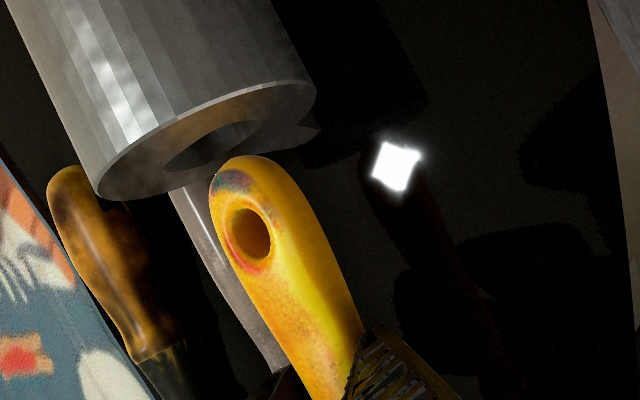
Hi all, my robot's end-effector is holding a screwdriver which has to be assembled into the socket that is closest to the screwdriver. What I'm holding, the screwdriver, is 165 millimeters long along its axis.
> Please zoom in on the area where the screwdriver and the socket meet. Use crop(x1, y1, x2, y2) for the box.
crop(40, 20, 420, 400)
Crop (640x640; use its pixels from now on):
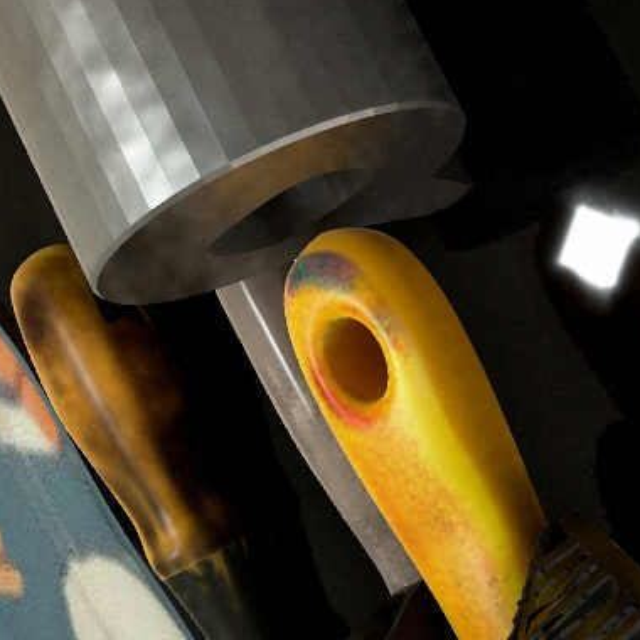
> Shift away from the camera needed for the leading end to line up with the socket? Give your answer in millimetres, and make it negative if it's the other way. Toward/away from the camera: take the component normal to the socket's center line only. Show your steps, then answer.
Leading end at (323, 233), socket at (290, 213)
Gap along the axis ≈ 3.1 mm
Pushed straight in, it lands at (311, 210)
Its miss has a component of 6.1 px away from the camera
Scale that way ≈ 2.2 px/mm
Offset = 6.1 / 2.2 = 2.8 mm
=> -2.8
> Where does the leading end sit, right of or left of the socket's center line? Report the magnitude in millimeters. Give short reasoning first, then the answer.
Leading end at (323, 233), socket at (290, 213)
Gap along the axis ≈ 3.1 mm
Pushed straight in, it lands at (311, 210)
Its miss has a component of 20.6 px right
Scale that way ≈ 8.44 px/mm
Offset = 20.6 / 8.44 = 2.4 mm
=> 2.4 mm right
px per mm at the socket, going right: 8.6
